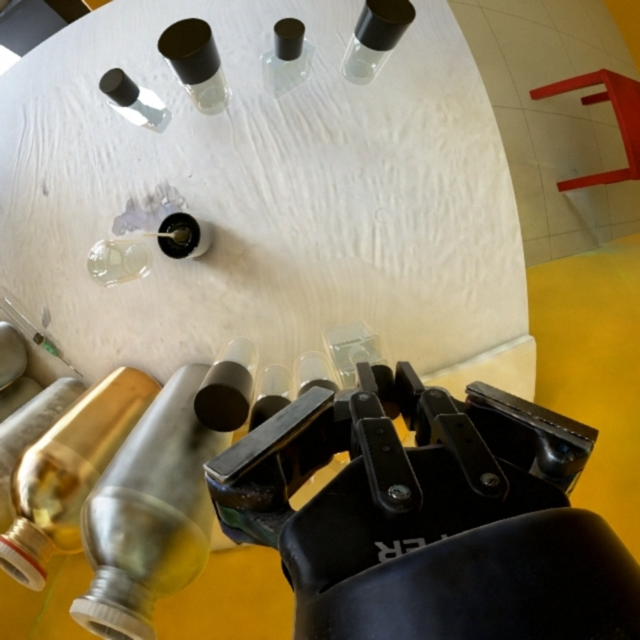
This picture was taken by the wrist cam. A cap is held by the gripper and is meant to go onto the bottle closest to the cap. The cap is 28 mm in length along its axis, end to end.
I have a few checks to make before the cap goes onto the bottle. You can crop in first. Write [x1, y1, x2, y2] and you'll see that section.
[340, 350, 450, 460]
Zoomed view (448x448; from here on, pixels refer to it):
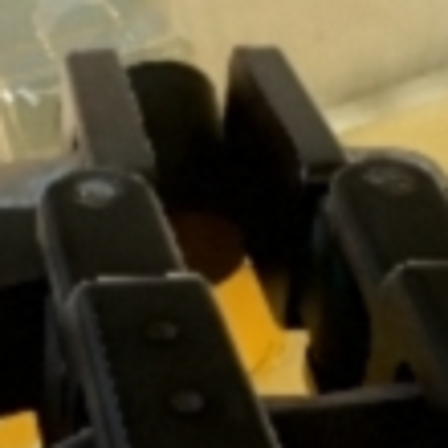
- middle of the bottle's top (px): (86, 40)
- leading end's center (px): (152, 107)
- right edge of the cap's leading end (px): (216, 108)
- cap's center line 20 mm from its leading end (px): (171, 214)
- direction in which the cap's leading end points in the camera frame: [0.00, -0.58, 0.81]
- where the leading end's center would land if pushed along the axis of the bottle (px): (111, 49)
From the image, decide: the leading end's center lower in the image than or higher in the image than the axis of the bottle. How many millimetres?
lower, 1.9 mm
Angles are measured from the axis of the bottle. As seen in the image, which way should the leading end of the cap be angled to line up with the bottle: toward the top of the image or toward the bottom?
bottom
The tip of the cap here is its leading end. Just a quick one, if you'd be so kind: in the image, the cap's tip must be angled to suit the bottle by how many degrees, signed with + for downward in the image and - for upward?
+22°
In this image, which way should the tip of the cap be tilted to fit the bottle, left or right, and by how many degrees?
Left, 6 degrees
